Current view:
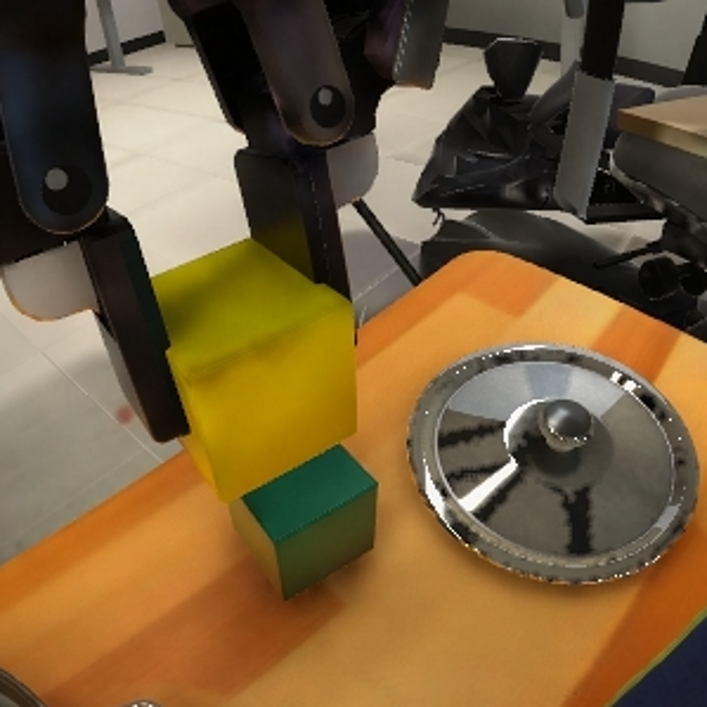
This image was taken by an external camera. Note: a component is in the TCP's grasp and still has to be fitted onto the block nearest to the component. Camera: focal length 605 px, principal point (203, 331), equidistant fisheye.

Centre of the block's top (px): (295, 472)
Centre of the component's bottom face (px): (251, 420)
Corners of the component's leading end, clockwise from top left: (154, 407), (272, 351), (359, 433), (223, 507)
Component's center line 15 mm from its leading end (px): (240, 360)
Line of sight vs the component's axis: 46 deg
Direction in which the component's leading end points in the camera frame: [0.19, 0.80, 0.57]
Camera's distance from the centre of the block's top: 14.8 cm
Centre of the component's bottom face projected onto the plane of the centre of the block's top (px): (267, 514)
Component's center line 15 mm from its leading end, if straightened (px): (241, 361)

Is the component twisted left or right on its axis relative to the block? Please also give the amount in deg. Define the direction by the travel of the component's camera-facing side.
0 deg

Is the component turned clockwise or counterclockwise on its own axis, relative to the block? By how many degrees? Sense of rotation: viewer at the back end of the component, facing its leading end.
0 deg

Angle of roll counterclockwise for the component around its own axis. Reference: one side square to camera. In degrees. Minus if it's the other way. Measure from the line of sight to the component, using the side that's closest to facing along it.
22

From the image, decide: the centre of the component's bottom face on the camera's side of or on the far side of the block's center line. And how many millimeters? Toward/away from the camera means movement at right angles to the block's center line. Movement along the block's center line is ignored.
11.2 mm to the camera's side

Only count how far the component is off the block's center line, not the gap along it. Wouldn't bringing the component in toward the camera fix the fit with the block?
No

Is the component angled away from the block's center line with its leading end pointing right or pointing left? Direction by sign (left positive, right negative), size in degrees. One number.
-1

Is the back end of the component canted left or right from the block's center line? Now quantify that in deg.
1 deg left
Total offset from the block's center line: 13.6 mm
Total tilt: 1 deg
